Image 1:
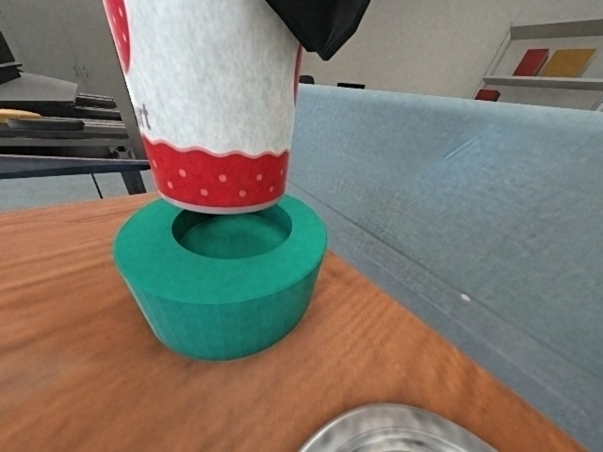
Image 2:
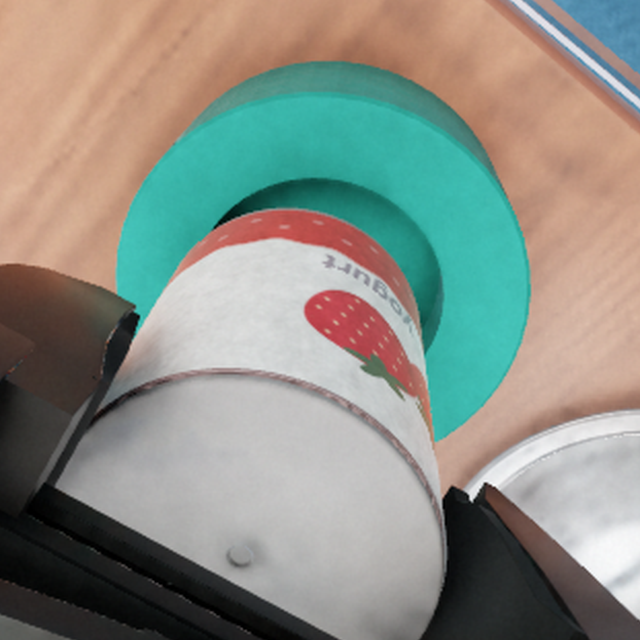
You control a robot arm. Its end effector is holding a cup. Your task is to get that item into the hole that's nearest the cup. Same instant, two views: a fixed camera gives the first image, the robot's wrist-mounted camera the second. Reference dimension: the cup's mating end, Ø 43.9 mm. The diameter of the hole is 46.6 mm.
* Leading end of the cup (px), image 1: (228, 186)
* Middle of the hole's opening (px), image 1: (237, 219)
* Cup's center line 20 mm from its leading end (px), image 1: (224, 128)
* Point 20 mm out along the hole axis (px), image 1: (235, 173)
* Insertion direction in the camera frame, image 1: [-0.15, 0.82, 0.55]
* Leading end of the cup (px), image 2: (290, 325)
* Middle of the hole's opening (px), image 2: (316, 297)
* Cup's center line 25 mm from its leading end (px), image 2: (274, 397)
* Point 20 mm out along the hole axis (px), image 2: (308, 345)
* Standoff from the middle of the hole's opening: 14 mm
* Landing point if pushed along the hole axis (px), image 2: (297, 293)
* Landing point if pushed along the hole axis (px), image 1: (230, 217)
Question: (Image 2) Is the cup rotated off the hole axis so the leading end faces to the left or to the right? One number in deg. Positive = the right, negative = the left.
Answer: 0
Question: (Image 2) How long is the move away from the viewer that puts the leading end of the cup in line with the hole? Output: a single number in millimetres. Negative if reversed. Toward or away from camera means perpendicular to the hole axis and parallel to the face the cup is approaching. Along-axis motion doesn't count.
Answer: 0
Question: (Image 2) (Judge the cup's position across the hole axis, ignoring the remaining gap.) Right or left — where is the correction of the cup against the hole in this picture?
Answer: Right
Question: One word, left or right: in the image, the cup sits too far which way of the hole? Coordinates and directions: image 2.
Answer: left
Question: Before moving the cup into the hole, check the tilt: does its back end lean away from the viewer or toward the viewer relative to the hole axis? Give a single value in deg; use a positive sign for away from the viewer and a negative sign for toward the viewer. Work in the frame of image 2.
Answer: -1
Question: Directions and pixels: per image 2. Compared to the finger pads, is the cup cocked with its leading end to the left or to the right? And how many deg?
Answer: 0 degrees
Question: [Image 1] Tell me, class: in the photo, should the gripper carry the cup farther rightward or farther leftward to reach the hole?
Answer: It should carry it farther rightward.
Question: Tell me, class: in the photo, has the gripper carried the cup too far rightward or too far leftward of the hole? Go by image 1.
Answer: It has carried it too far leftward.
